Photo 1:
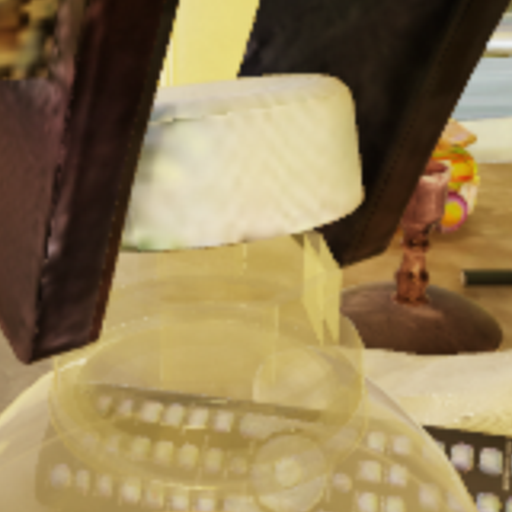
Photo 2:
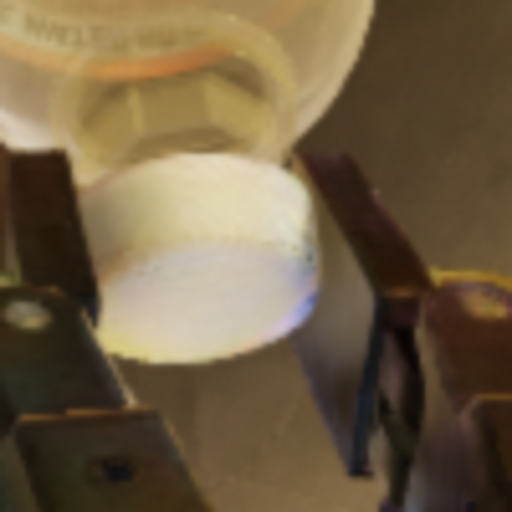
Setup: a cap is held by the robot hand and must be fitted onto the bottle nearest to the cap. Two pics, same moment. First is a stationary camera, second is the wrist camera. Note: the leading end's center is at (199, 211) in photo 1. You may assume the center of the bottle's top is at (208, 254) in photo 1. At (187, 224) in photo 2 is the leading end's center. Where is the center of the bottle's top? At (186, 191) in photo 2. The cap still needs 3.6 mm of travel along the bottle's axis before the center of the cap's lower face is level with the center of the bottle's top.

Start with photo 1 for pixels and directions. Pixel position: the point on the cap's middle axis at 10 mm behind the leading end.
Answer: (187, 102)
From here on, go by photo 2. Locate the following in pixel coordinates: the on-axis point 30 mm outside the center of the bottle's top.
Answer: (221, 406)
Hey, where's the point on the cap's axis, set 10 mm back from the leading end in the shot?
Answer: (195, 302)
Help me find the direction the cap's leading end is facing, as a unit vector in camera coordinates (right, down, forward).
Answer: [-0.02, -0.82, 0.57]
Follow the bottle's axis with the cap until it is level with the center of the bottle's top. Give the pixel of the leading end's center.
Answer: (183, 201)
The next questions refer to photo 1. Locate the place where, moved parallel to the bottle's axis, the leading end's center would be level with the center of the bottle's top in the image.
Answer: (199, 247)
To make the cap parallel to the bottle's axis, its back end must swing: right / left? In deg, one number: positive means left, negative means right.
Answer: -6
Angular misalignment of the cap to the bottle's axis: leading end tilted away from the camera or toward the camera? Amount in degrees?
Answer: Toward, 9°
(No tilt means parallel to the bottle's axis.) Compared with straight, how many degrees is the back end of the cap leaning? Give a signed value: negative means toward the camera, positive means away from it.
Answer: +9°
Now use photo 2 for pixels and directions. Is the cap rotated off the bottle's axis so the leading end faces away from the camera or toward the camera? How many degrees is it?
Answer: Toward, 10°
